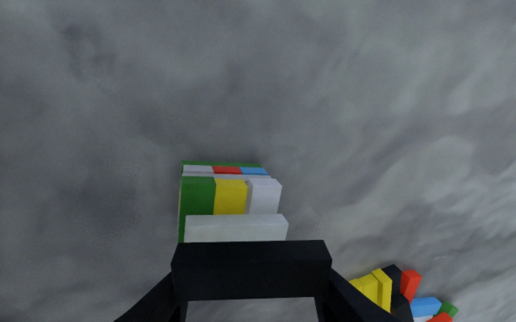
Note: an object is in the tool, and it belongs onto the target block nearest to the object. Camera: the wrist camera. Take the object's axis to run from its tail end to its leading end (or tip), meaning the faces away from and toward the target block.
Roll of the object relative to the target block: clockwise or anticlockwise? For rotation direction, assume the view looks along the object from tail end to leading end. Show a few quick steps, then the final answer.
Across its leading end, its midline runs from (180, 260) to (321, 257)
Matched to the target block, that would run from (179, 252) to (319, 264)
So it's rolled about 8° anticlockwise
So: anticlockwise
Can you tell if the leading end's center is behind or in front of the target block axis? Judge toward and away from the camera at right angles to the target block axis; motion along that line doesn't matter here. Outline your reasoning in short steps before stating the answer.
Leading end at (251, 258), target block at (230, 200)
Gap along the axis ≈ 40.1 mm
Pushed straight on, it lands at (230, 205)
Its miss has a component of 3.5 px away from the viewer
Scale that way ≈ 1.71 px/mm
Offset = 3.5 / 1.71 = 2.0 mm
So: behind
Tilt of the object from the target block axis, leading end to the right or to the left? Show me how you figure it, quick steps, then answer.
Leading end at (251, 258)
10 mm back along its center line: (252, 281)
If it were straight, that would be at (260, 279)
The difference has a component of 7.4 px to the left
At about 3.13 px/mm, that's 7.4 / 3.13 = 2.4 mm
Its tail end leans asin(2.4 / 10) = 14° that way, so its leading end points to the right
So: right
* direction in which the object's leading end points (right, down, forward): [-0.05, -0.36, 0.93]
